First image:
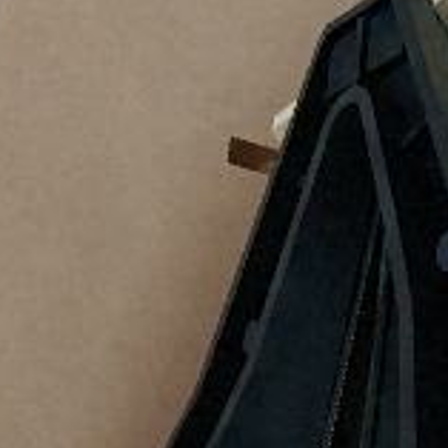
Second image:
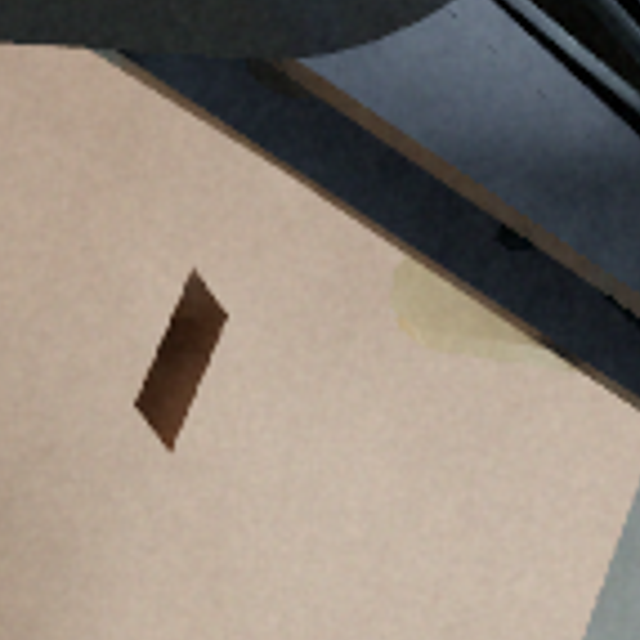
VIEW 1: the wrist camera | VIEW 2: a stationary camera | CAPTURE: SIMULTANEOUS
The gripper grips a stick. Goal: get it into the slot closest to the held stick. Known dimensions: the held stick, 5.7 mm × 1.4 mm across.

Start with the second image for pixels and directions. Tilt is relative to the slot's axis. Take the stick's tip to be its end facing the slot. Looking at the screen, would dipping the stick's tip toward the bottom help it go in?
Yes
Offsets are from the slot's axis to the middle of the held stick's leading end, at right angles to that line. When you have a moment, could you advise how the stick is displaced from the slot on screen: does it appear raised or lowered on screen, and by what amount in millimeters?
Raised, 3.0 mm
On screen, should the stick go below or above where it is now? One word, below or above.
below
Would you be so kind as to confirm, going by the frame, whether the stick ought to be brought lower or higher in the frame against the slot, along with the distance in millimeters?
Lower, 3.0 mm
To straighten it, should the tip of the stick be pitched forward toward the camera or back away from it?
The tip should be pitched back away from the camera.
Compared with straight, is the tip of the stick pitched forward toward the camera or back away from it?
The tip is pitched forward toward the camera.
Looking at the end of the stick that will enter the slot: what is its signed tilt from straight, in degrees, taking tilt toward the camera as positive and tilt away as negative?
4°
